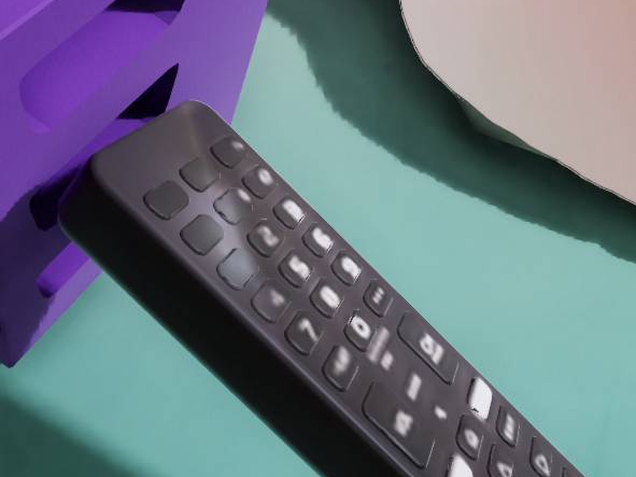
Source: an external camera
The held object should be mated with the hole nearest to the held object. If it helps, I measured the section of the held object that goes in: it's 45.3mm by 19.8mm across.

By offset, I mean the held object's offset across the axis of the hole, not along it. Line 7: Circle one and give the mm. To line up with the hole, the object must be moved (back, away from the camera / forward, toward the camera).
Back, away from the camera, 10.3 mm
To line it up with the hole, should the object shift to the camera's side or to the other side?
the other side
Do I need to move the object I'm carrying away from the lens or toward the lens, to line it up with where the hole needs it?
I need to move it away from the lens.
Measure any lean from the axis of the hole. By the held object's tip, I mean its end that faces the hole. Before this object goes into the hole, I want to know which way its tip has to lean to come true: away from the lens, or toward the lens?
Away from the lens
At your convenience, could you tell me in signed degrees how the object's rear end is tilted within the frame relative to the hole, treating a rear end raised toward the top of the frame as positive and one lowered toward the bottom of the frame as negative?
-9°
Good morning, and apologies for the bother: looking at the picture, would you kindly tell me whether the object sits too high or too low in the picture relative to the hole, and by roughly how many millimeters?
Too high, by 1.8 mm
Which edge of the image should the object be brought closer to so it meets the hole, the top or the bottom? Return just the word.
bottom
